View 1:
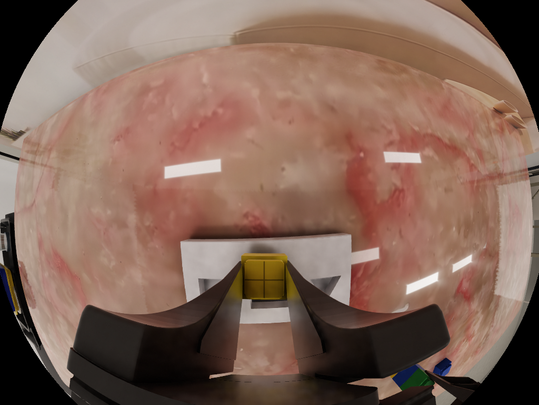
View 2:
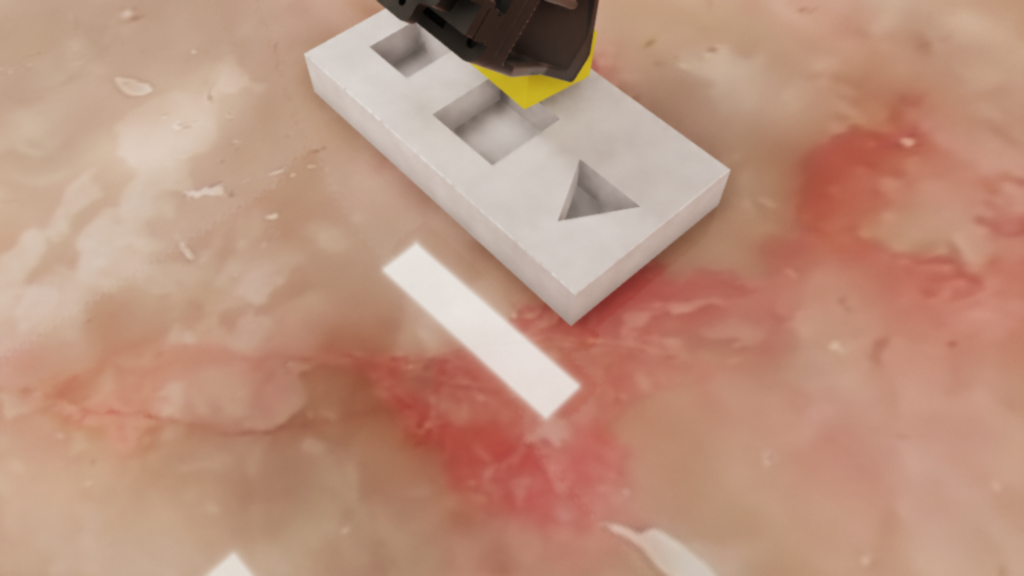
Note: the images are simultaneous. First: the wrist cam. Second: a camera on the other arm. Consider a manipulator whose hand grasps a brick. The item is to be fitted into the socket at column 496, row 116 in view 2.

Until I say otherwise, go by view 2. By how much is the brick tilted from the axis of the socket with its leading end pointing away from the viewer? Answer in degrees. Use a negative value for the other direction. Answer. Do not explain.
-3.9
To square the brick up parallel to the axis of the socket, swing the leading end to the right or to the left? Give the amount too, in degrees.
3.7 deg right
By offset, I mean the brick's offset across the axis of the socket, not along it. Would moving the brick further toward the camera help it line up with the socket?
Yes
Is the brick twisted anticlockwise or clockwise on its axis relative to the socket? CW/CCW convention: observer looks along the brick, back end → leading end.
clockwise
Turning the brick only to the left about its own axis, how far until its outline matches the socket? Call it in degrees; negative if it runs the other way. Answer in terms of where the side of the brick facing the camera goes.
-2.6
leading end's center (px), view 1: (264, 273)
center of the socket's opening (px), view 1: (269, 291)
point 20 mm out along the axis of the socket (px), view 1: (269, 300)
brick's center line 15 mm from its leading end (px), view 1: (264, 277)
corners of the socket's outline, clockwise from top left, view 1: (248, 273), (288, 272), (289, 307), (250, 308)
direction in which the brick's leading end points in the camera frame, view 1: [-0.02, 0.17, 0.99]
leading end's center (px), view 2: (529, 69)
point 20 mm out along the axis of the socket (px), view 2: (495, 75)
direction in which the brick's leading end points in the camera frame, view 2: [-0.07, 0.59, 0.80]
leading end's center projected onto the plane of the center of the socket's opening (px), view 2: (528, 87)
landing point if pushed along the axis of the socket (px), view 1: (264, 270)
